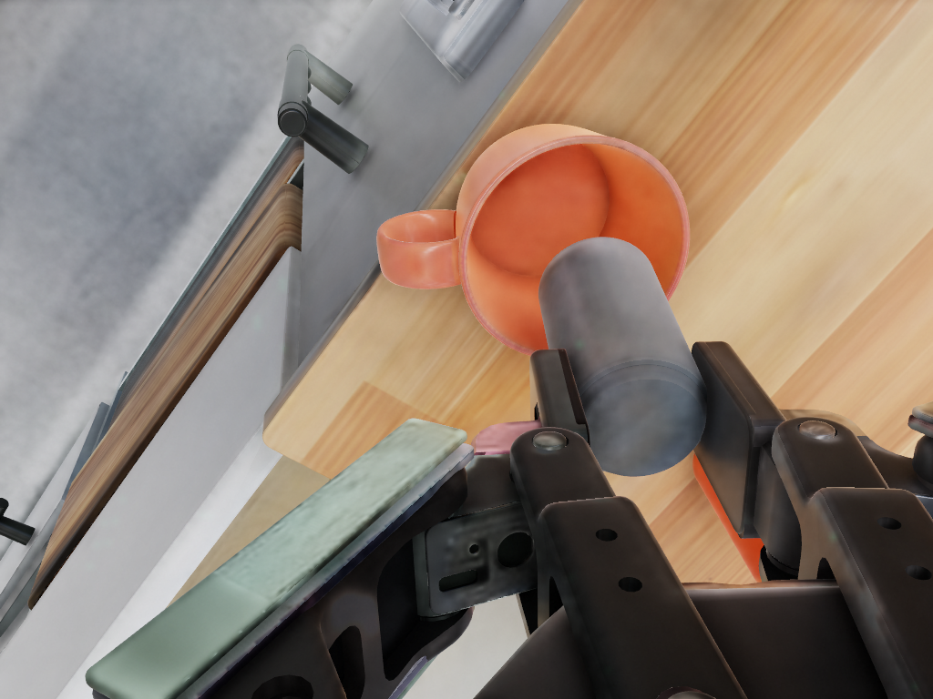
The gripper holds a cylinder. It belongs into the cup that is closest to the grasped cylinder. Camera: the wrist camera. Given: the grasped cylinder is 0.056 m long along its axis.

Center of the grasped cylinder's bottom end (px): (596, 289)
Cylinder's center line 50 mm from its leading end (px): (636, 413)
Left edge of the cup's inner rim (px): (466, 262)
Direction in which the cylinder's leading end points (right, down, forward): [-0.02, -0.53, 0.84]
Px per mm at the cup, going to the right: 4.0
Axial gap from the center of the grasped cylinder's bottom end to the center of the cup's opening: 7.4 mm
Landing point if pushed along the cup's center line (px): (587, 277)

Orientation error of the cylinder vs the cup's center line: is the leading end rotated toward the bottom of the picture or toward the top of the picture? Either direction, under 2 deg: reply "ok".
Up

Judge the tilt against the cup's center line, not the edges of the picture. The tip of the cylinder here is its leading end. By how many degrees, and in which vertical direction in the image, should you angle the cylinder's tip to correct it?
5° down

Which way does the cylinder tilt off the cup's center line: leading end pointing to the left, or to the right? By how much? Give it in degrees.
Right, 8 deg

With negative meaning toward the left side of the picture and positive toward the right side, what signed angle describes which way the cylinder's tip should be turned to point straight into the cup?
-8°

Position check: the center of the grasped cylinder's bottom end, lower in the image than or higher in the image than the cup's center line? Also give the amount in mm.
Lower, 6.1 mm

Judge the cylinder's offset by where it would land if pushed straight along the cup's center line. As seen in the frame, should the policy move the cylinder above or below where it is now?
Above
